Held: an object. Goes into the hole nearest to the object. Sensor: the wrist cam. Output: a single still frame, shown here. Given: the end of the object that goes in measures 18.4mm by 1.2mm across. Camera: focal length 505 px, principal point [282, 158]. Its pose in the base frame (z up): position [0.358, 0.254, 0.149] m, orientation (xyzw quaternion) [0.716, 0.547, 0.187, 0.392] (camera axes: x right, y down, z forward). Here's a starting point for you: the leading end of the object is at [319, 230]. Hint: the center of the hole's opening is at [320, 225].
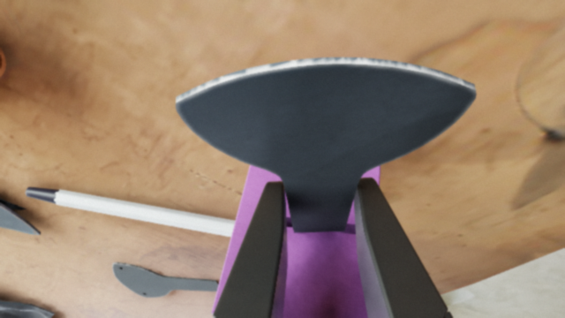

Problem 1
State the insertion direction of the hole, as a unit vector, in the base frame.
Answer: [0.96, -0.28, 0.00]

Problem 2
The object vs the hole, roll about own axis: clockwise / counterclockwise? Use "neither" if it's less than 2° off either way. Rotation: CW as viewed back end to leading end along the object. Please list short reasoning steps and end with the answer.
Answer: Across its leading end, its midline runs from [293, 230] to [344, 229]
Matched to the hole, that would run from [294, 226] to [344, 233]
So it's rolled about 9° counterclockwise
Final answer: Counterclockwise

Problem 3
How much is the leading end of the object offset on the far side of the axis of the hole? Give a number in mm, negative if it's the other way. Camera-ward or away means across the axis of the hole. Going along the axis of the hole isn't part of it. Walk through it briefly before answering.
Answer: Leading end at [319, 230], hole at [320, 225]
Gap along the axis ≈ 0.2 mm
Pushed straight in, it lands at [319, 230]
Its miss has a component of 4.8 px towards the camera
Scale that way ≈ 3.13 px/mm
Offset = 4.8 / 3.13 = 1.5 mm
Final answer: -1.5

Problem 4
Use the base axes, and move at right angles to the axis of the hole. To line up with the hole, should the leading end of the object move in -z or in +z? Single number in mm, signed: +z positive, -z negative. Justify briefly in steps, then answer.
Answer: Move right ≈ 0.4 mm, along [0.28, 0.95, -0.12]
Move away from the camera ≈ 1.5 mm, along [-0.03, -0.11, -0.99]
z: 0.4 × -0.12 + 1.5 × -0.99 = -1.5 mm
Final answer: -1.5

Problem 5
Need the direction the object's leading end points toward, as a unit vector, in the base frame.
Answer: [0.93, -0.31, -0.21]

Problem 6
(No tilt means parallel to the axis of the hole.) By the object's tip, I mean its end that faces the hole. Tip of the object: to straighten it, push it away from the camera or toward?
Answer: Toward

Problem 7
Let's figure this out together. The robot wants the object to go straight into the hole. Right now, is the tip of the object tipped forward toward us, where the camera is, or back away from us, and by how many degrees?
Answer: Back away from us, 12 degrees.

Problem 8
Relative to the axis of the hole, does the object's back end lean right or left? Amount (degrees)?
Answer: Right, 1°

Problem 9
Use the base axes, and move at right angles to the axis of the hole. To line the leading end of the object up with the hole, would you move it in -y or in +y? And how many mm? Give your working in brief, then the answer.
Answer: Move right ≈ 0.4 mm, along [0.28, 0.95, -0.12]
Move away from the camera ≈ 1.5 mm, along [-0.03, -0.11, -0.99]
y: 0.4 × 0.95 + 1.5 × -0.11 = 0.2 mm
Final answer: +y, 0.2 mm

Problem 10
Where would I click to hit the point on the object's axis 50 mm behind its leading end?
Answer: [322, 139]

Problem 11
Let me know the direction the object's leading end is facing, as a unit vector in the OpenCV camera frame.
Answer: [0.05, 0.46, 0.89]

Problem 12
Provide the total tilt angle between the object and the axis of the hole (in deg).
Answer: 12°
